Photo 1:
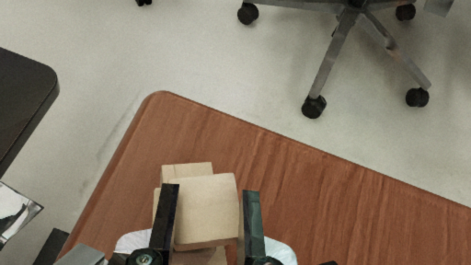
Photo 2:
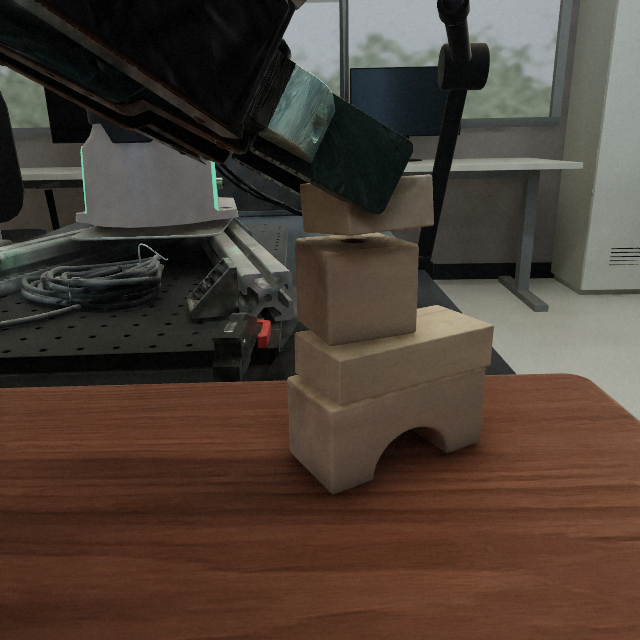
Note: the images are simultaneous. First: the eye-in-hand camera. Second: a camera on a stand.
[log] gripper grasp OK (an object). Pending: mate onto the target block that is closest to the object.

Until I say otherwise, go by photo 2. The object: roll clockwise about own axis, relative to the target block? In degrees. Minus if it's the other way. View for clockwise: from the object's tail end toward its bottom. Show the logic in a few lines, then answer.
Across its bottom, its midline runs from (323, 234) to (405, 224)
Matched to the target block, that would run from (320, 233) to (408, 224)
So it's rolled about 7° counterclockwise
Answer: -7
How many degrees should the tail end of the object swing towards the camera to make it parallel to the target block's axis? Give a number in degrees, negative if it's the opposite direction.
4
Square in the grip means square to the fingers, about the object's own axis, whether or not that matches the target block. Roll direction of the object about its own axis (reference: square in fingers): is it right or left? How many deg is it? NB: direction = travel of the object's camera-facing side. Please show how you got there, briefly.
Across its bottom, its midline runs from (323, 234) to (405, 224)
Square in the fingers, that would run from (319, 233) to (410, 224)
So it's rolled about 12° right
Answer: right, 12°
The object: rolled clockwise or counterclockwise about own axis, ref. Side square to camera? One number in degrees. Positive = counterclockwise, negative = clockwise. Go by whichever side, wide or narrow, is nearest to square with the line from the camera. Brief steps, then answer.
Across its bottom, its midline runs from (323, 234) to (405, 224)
Square to the camera, that would run from (317, 232) to (414, 225)
So it's rolled about 32° counterclockwise
Answer: 32
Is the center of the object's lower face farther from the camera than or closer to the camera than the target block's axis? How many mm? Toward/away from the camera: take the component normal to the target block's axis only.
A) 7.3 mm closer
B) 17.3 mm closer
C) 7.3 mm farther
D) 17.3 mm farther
A
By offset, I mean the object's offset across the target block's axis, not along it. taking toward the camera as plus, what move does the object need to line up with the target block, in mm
-7.3 mm
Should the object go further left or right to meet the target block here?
left
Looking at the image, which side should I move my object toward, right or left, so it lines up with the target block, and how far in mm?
Left, 3.6 mm
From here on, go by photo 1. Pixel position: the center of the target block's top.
(184, 218)
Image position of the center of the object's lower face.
(203, 215)
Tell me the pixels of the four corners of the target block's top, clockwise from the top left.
(154, 186), (215, 188), (217, 252), (150, 252)
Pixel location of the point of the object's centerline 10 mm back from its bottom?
(204, 209)
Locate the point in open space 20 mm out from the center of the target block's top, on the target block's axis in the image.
(189, 205)
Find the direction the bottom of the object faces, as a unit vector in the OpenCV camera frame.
[-0.11, 0.46, 0.88]
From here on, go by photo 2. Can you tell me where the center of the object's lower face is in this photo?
(365, 229)
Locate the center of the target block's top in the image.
(354, 240)
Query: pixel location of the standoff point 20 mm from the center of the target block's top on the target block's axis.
(354, 175)
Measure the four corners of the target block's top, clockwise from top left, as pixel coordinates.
(293, 237), (376, 230), (420, 243), (327, 252)
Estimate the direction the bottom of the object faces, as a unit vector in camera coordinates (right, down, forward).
[0.07, 0.97, 0.23]
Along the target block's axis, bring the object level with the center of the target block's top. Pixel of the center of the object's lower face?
(365, 244)
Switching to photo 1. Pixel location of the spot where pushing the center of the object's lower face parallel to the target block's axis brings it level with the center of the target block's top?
(202, 218)
